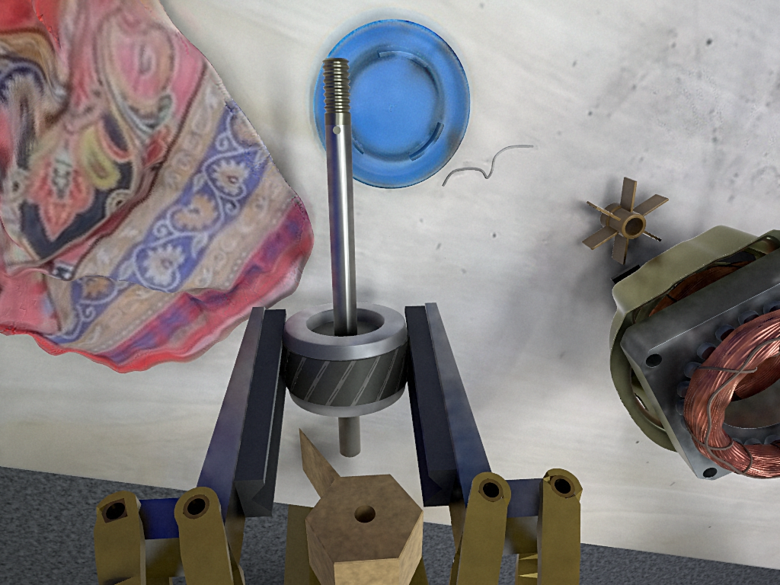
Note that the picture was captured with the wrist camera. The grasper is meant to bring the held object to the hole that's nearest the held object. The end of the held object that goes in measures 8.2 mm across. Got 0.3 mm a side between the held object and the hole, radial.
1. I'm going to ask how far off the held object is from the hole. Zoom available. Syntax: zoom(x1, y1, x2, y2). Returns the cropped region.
zoom(230, 380, 410, 560)
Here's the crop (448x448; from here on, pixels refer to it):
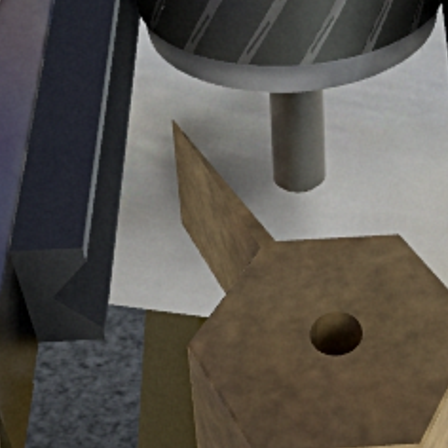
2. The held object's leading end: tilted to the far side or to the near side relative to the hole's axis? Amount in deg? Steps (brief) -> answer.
Leading end at (299, 178)
20 mm back along its center line: (295, 65)
If it were straight, that would be at (295, 76)
The difference has a component of 11.2 px to the far side
At about 4.27 px/mm, that's 11.2 / 4.27 = 2.6 mm
Its rear end leans asin(2.6 / 20) = 7° that way, so its leading end points to the near side
Answer: 7° to the near side
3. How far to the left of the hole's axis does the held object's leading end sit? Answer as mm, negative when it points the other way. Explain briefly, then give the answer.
Leading end at (299, 178), hole at (336, 333)
Gap along the axis ≈ 34.7 mm
Pushed straight in, it lands at (305, 337)
Its miss has a component of 30.4 px left
Scale that way ≈ 5.97 px/mm
Offset = 30.4 / 5.97 = 5.1 mm
Answer: 5.1
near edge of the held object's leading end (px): (299, 195)
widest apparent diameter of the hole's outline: 53 px
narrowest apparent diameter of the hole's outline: 44 px
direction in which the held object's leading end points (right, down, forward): [0.01, 0.95, 0.30]
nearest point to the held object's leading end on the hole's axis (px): (332, 175)
